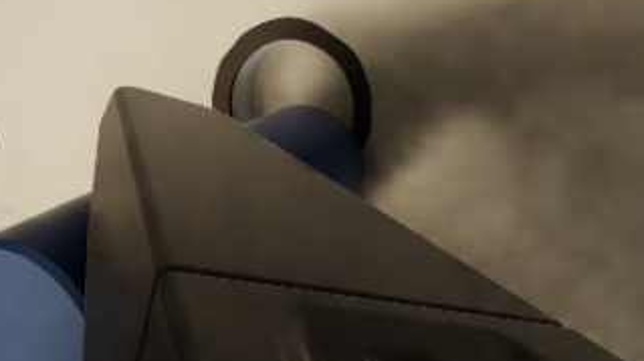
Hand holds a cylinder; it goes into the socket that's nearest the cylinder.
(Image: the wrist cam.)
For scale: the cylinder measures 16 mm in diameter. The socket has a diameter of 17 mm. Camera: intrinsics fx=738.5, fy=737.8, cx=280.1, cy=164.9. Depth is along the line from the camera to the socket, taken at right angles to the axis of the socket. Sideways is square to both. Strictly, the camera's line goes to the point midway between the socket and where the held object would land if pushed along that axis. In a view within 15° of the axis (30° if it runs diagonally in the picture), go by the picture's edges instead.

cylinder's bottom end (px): (306, 166)
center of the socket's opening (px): (289, 107)
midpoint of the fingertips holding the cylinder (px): (127, 204)
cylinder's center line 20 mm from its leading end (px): (226, 216)
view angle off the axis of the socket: 22.5 degrees
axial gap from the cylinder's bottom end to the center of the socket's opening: 1.5 mm
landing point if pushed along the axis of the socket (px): (310, 163)
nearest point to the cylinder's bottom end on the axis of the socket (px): (285, 109)
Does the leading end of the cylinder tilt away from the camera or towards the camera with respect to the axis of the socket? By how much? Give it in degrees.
5.7 degrees towards
